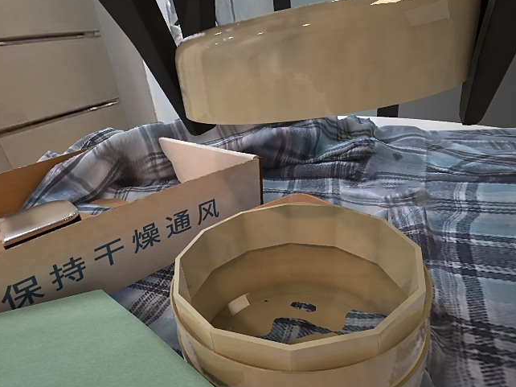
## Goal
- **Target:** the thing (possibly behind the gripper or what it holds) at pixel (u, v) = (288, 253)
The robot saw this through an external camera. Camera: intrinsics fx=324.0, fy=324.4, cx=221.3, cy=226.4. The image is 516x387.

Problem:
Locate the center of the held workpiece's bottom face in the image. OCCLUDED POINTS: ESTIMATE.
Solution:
(311, 90)

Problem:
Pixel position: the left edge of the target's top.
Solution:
(177, 257)

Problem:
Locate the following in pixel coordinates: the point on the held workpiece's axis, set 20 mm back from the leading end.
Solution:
(308, 10)

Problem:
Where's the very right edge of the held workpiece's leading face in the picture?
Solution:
(456, 68)

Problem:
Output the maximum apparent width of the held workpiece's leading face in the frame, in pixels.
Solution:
286 px

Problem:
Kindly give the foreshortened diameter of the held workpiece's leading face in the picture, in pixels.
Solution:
42 px

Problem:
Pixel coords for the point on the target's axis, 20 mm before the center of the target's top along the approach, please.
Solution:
(282, 189)

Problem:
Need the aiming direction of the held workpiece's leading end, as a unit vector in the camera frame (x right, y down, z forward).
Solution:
[0.17, 0.87, 0.47]

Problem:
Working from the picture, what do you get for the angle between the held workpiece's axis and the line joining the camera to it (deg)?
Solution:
82 degrees

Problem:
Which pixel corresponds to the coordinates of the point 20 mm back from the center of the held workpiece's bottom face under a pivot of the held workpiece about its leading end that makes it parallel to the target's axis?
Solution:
(308, 10)

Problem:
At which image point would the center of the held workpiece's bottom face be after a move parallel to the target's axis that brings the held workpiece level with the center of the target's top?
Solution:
(314, 211)

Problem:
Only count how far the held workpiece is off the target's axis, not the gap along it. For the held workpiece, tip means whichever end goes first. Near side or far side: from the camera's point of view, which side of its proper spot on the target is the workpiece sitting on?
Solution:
Far side

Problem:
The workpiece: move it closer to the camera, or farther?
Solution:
Closer

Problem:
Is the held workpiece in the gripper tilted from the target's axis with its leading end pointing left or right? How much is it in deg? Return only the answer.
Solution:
0 degrees

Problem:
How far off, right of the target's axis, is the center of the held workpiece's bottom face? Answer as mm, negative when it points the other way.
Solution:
9.0

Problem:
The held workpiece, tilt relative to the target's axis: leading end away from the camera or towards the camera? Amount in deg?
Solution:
away, 1 degree

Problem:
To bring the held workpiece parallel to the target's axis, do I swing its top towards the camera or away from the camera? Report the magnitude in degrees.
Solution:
away, 1 degree
